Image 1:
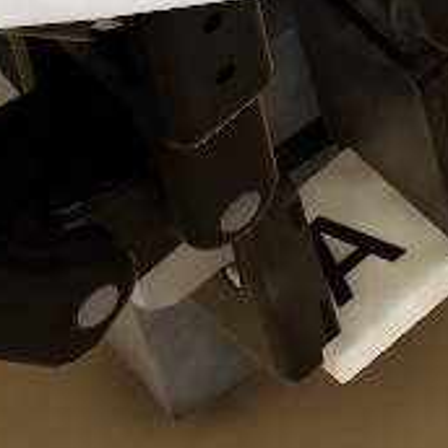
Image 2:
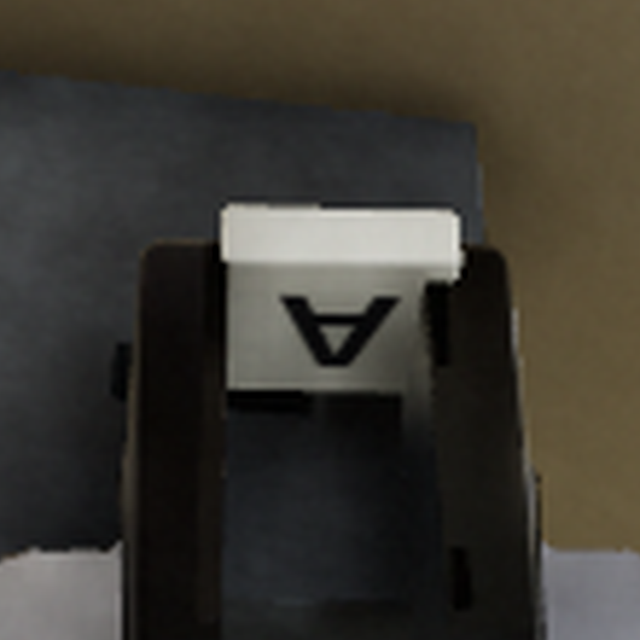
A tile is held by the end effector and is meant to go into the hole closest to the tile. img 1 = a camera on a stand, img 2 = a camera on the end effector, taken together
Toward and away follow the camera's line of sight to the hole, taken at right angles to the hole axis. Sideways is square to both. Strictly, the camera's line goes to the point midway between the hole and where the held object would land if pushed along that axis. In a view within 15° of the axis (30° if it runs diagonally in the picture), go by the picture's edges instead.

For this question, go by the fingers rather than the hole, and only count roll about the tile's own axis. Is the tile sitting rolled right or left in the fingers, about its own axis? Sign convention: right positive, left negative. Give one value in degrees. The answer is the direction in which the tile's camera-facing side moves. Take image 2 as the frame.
0
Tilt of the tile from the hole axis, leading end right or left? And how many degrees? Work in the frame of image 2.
6 degrees right
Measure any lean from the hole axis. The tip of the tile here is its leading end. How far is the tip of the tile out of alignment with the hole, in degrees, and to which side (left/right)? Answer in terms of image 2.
6 degrees, right
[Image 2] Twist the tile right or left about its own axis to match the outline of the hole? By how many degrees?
0 degrees
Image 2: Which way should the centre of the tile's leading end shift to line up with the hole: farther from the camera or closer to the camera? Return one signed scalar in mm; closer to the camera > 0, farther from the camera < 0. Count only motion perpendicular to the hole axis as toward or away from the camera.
-0.7
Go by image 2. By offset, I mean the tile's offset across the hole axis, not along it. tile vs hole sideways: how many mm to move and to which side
9.2 mm, left
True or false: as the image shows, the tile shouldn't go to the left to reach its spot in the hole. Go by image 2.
False
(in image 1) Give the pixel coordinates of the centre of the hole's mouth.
(321, 133)
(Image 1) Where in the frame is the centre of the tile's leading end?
(287, 211)
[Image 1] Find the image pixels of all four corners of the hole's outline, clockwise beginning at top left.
(242, 169), (390, 67), (398, 98), (252, 199)
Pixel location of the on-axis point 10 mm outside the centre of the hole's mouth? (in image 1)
(374, 194)
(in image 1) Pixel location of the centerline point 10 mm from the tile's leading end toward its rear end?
(350, 267)
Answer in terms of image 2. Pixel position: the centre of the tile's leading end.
(329, 367)
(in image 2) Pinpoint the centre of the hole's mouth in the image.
(219, 379)
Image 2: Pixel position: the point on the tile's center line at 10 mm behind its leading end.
(335, 299)
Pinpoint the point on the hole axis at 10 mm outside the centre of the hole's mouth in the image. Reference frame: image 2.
(233, 315)
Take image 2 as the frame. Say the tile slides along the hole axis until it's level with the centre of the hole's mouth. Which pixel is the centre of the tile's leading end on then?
(317, 410)
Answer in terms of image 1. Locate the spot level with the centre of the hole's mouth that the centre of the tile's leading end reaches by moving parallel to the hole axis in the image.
(250, 167)
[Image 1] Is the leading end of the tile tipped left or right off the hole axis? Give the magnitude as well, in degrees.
6 degrees left
